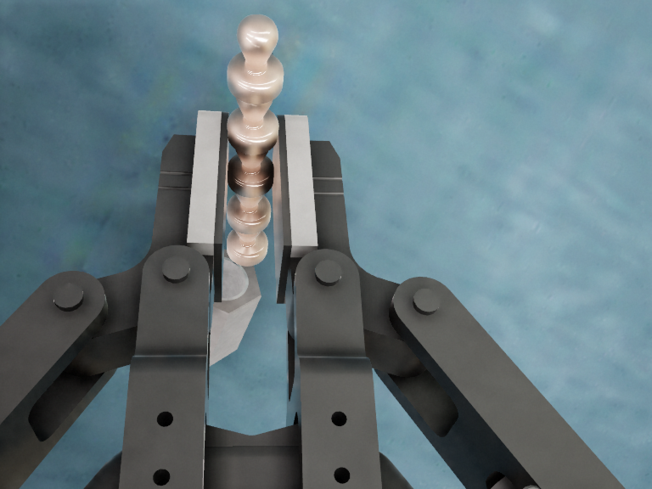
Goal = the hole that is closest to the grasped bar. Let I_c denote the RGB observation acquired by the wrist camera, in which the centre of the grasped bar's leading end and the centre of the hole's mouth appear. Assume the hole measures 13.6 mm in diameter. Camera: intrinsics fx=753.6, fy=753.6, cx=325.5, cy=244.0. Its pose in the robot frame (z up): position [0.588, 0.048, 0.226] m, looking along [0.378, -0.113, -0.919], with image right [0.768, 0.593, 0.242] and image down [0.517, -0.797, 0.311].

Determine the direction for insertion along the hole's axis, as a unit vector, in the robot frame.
[0.34, -0.78, -0.53]

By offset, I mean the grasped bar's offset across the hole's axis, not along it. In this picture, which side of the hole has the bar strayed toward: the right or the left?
It has strayed toward the right.

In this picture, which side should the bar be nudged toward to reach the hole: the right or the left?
It should be nudged toward the left.

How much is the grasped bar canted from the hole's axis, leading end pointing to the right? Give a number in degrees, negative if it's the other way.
10

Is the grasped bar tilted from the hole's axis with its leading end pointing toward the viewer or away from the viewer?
Away

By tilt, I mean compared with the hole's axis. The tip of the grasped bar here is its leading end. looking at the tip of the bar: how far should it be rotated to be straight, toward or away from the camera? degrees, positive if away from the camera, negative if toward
-13°

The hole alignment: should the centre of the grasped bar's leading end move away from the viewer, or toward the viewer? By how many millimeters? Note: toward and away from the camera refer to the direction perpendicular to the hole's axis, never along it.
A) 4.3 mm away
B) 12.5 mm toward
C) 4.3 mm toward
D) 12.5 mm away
C

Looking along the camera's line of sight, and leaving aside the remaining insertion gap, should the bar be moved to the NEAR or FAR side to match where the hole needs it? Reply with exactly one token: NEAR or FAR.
NEAR

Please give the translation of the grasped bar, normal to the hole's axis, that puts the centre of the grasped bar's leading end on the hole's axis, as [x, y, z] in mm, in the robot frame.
[-3.7, -3.4, 2.6]

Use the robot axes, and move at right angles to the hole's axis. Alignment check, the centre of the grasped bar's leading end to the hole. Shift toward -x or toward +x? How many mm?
-x, 3.7 mm
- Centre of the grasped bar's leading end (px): [247, 249]
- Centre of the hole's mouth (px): [221, 277]
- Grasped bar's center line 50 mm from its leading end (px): [252, 130]
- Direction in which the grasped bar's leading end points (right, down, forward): [-0.11, 0.52, 0.85]
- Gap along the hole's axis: 9.7 mm
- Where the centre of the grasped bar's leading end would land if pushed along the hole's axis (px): [238, 271]
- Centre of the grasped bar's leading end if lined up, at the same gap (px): [229, 255]
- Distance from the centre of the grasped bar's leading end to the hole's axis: 5.6 mm
